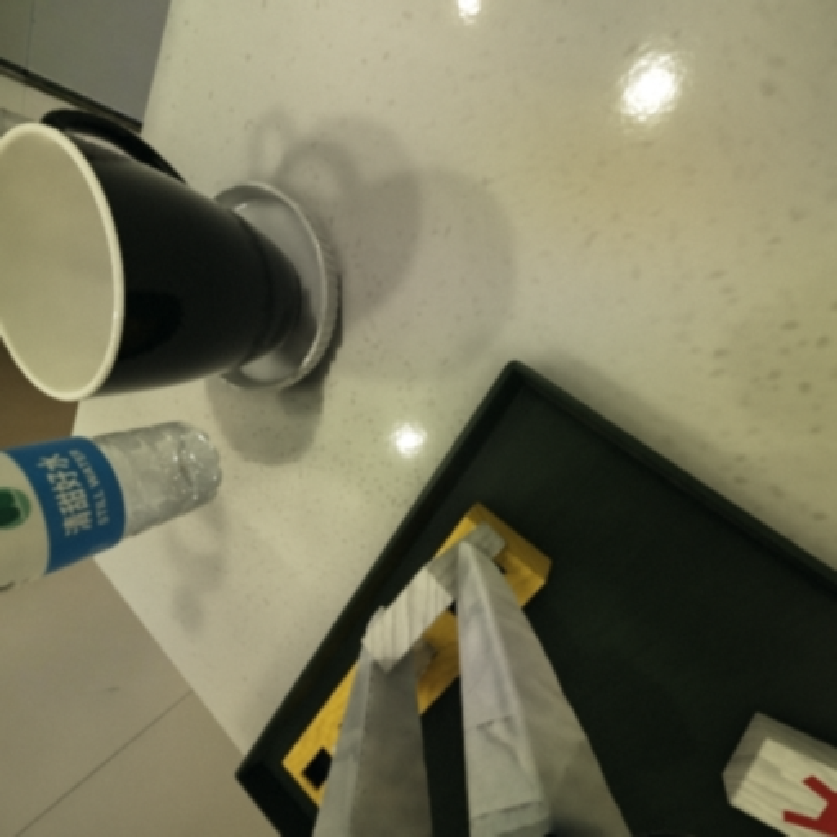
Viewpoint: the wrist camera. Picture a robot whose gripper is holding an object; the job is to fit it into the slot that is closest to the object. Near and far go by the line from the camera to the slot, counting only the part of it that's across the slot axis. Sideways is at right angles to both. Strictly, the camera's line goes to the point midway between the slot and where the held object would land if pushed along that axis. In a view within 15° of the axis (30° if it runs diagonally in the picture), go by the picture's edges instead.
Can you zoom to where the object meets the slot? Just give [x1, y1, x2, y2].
[290, 400, 600, 710]
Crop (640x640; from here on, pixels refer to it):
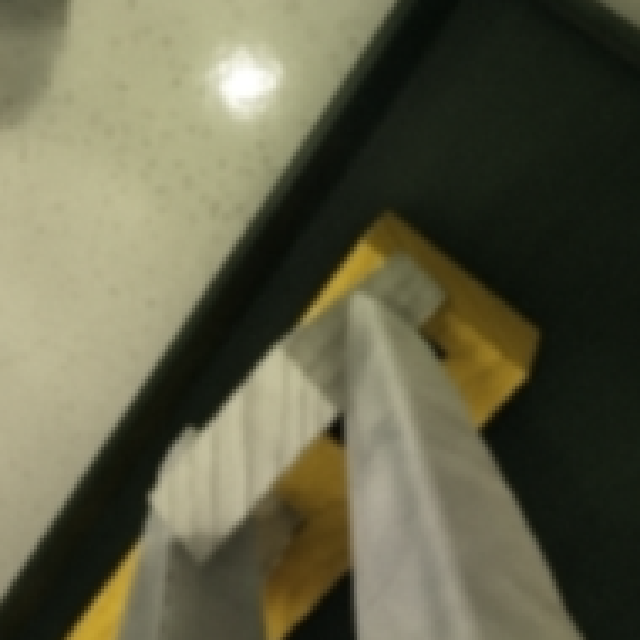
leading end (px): [371, 330]
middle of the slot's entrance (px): [373, 388]
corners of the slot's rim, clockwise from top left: [391, 307], [449, 356], [356, 465], [304, 417]
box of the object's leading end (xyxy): [300, 247, 449, 409]
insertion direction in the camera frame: [0.43, -0.17, 0.88]
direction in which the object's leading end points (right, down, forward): [0.45, 0.00, 0.89]
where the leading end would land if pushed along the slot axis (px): [381, 315]

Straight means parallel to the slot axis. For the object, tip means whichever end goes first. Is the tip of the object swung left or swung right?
It's swung right.

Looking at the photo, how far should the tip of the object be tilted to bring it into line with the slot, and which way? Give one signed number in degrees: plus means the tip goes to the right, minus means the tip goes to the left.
-5°

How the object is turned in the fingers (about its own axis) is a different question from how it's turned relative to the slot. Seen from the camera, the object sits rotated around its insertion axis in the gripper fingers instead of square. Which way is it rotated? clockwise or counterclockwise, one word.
counterclockwise

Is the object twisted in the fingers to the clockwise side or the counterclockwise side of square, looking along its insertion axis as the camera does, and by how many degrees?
the counterclockwise side, 12 degrees

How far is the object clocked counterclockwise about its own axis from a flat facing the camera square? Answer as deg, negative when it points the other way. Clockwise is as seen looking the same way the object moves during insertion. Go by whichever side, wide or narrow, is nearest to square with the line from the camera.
4

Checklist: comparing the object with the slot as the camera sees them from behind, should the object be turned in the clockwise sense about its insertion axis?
No

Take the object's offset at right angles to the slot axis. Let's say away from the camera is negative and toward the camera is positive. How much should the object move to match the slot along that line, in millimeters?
-16.0 mm

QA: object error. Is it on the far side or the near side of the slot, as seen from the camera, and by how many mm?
Near side, 16.0 mm

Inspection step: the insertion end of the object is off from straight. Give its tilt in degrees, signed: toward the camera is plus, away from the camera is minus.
-8°

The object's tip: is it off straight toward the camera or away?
Away, by 8°.
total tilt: 10 degrees
